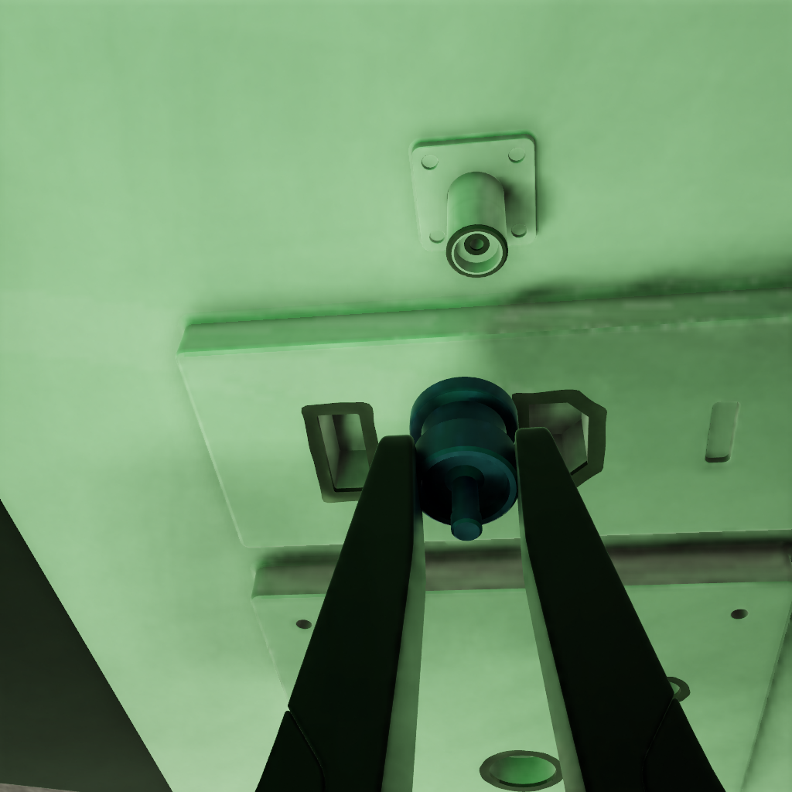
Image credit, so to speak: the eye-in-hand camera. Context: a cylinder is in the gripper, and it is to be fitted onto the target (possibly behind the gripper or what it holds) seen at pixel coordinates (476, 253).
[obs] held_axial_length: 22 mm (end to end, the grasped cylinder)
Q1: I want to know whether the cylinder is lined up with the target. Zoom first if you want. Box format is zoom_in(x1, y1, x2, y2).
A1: zoom_in(190, 140, 650, 600)
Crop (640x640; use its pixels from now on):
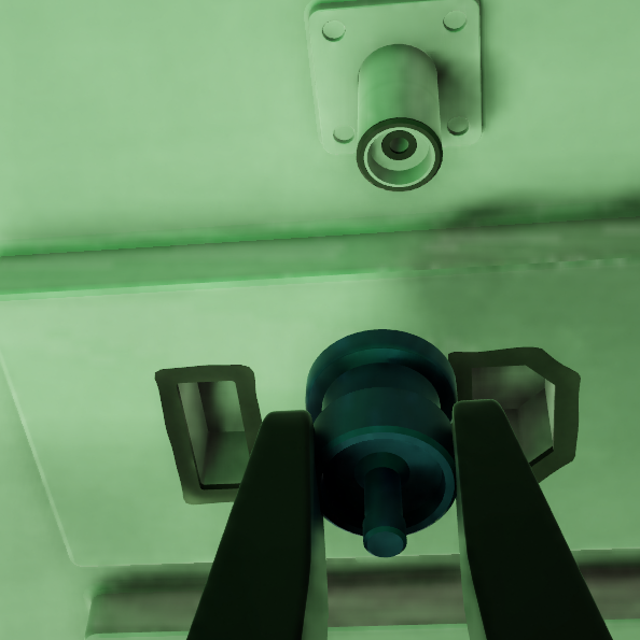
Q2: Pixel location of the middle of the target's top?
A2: [399, 157]
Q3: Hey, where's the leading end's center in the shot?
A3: [380, 386]
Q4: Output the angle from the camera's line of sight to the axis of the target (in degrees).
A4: 33°
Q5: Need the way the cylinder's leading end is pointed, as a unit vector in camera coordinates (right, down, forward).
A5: [0.05, -0.59, 0.81]
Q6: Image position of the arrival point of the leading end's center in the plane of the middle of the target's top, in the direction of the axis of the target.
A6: [380, 302]
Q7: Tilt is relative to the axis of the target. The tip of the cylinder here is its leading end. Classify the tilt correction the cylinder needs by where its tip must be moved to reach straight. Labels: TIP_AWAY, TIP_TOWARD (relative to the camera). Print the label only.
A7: TIP_TOWARD
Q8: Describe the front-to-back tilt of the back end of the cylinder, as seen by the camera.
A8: Leaning toward the camera
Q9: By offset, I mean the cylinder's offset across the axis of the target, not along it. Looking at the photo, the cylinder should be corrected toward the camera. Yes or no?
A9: Yes
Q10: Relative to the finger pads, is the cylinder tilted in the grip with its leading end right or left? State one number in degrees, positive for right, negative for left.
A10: 1
